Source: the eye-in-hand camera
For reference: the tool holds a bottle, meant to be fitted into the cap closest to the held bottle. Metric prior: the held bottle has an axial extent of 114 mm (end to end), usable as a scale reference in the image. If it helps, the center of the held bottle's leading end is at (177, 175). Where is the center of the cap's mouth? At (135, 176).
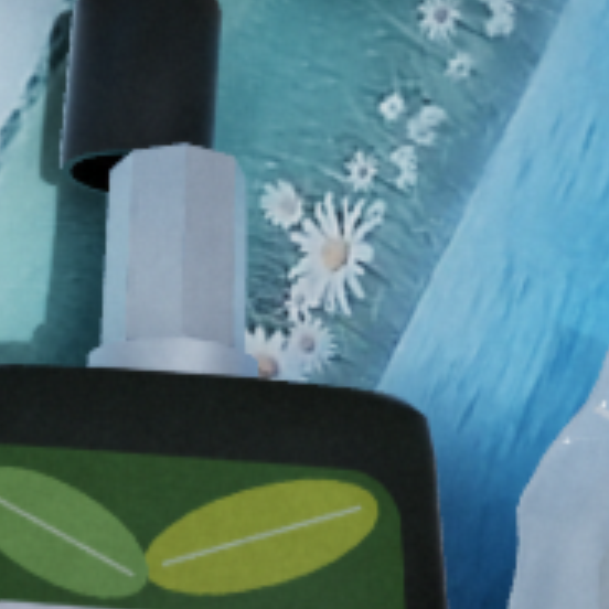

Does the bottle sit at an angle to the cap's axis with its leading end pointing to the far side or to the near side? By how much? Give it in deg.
8° to the far side
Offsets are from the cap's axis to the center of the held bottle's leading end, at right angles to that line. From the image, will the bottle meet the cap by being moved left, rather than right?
Yes
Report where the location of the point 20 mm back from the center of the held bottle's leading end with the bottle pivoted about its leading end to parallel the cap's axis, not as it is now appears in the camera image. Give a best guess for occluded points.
(167, 334)
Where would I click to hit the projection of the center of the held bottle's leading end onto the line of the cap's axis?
(133, 204)
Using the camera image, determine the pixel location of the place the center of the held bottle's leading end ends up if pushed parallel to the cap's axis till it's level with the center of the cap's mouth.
(179, 144)
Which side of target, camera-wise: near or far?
Near.
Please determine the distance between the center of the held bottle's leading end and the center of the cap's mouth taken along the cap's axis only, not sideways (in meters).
0.0040
